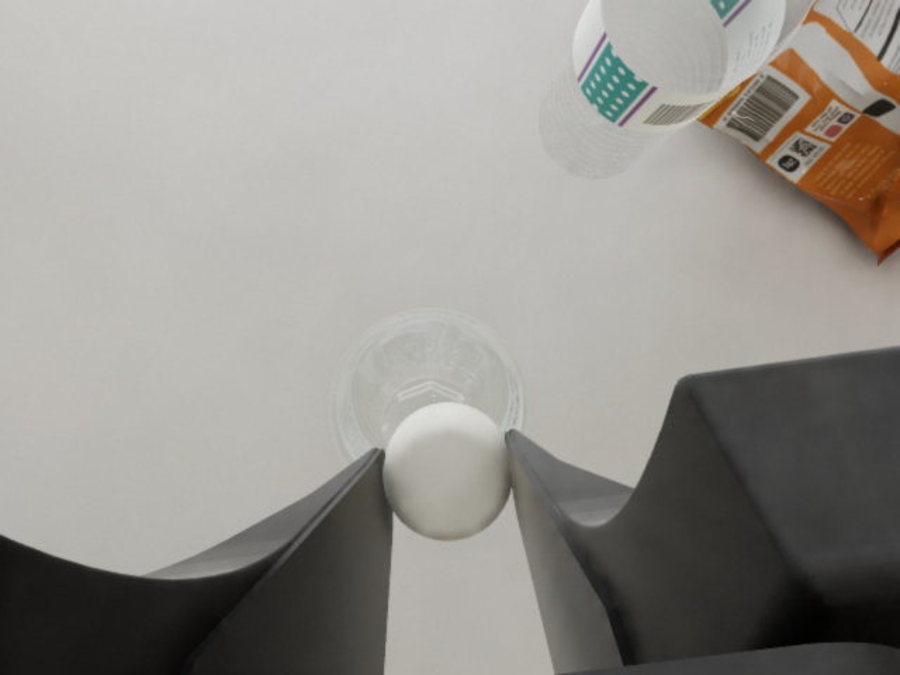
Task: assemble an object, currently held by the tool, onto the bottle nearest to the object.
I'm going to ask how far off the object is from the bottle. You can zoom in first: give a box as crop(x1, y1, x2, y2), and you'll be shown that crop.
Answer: crop(290, 300, 560, 570)
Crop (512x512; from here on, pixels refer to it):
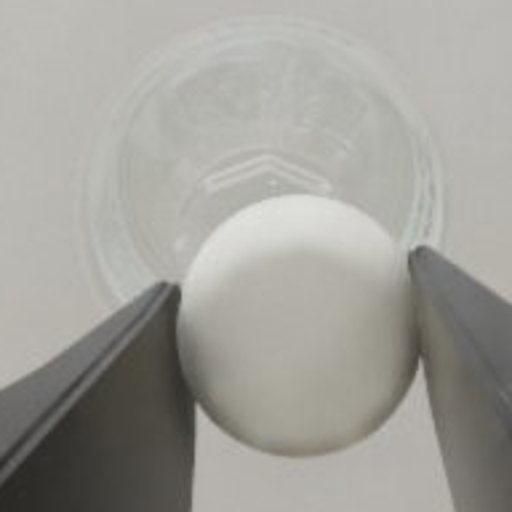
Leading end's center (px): [300, 310]
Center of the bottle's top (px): [265, 250]
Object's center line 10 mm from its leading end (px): [298, 338]
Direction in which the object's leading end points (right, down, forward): [0.02, -0.10, 0.99]
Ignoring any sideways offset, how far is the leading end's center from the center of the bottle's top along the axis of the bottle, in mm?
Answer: Hard to tell from nearly end-on: roughly 0 to 15 mm. A look from the side would help.
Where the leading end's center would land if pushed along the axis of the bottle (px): [298, 296]
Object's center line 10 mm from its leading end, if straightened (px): [302, 330]
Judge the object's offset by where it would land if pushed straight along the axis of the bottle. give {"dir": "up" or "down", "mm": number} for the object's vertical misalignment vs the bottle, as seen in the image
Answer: {"dir": "down", "mm": 5.9}
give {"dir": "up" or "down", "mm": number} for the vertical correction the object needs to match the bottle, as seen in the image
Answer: {"dir": "up", "mm": 5.9}
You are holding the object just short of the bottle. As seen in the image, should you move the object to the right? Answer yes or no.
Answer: No
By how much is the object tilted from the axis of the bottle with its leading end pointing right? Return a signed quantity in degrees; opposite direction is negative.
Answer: +2
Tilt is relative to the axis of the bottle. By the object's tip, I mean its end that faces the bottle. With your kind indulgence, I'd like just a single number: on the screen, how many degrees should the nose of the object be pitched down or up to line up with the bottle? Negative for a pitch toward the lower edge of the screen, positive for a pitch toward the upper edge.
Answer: -5°
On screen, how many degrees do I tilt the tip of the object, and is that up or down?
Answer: 5°, down
